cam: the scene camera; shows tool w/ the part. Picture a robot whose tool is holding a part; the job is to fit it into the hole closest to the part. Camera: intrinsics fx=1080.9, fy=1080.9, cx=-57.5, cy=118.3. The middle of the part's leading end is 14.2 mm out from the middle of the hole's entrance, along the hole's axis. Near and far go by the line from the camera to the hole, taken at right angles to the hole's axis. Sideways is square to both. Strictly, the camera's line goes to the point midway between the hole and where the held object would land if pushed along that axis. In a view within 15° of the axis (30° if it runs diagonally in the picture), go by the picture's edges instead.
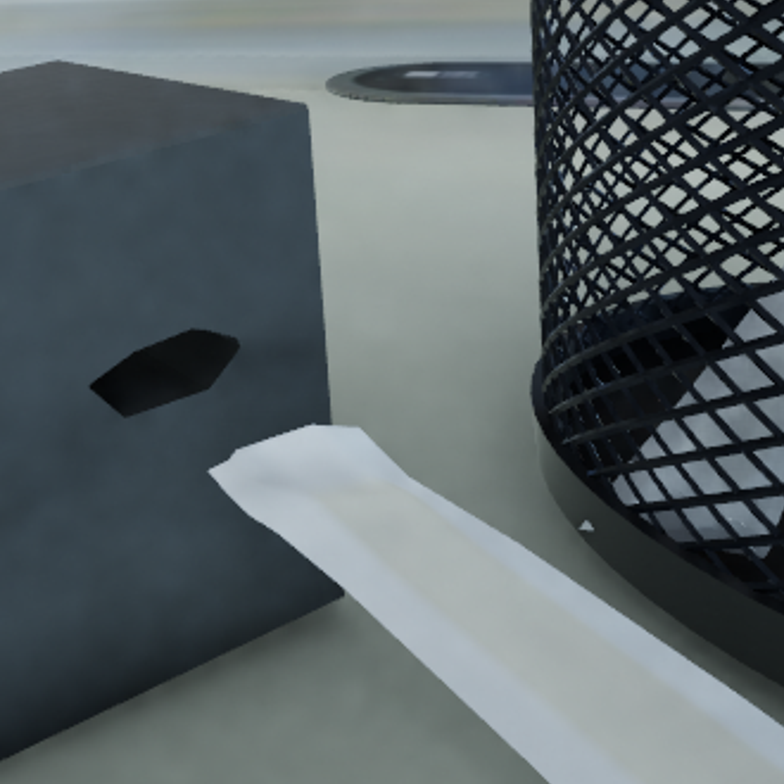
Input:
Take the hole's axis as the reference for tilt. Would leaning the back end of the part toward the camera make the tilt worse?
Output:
Yes
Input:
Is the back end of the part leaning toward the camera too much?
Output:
Yes
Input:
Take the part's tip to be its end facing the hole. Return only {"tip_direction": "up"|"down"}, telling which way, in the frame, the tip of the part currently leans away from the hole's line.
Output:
{"tip_direction": "up"}
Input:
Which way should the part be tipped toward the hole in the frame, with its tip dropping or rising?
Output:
dropping
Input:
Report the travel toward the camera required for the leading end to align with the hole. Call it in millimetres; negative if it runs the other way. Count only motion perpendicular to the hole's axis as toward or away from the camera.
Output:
-1.6
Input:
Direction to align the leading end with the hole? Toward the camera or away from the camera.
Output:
Away
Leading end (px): [279, 449]
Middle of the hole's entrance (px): [167, 370]
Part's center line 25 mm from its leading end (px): [630, 738]
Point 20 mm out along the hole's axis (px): [371, 491]
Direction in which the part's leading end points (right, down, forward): [-0.26, -0.16, 0.95]
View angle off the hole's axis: 41°
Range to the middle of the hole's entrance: 8.4 cm
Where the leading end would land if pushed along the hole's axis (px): [148, 369]
